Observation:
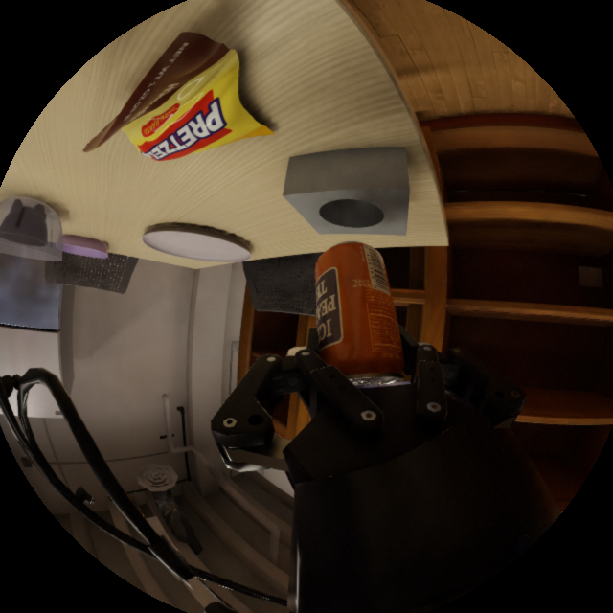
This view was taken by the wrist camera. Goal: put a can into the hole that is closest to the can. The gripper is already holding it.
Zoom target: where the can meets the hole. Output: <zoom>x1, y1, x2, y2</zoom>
<zoom>240, 140, 490, 390</zoom>
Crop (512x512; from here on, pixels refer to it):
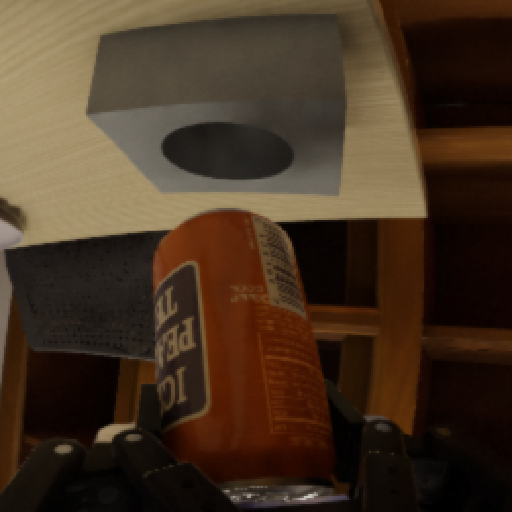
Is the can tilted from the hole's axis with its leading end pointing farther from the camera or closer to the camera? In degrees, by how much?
27 degrees farther
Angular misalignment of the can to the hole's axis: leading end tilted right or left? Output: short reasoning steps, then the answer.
Leading end at (221, 246)
50 mm back along its center line: (235, 351)
If it were straight, that would be at (210, 366)
The difference has a component of 22.2 px right
At about 2.59 px/mm, that's 22.2 / 2.59 = 8.6 mm
Its back end leans asin(8.6 / 50) = 10° that way, so its leading end points left
=> Left
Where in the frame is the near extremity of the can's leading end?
(219, 206)
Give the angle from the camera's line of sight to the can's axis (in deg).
49
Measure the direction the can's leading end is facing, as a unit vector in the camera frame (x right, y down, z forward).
[0.00, -0.87, 0.50]
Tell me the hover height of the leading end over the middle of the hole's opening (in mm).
42.5
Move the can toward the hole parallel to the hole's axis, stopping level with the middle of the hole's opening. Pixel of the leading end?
(227, 155)
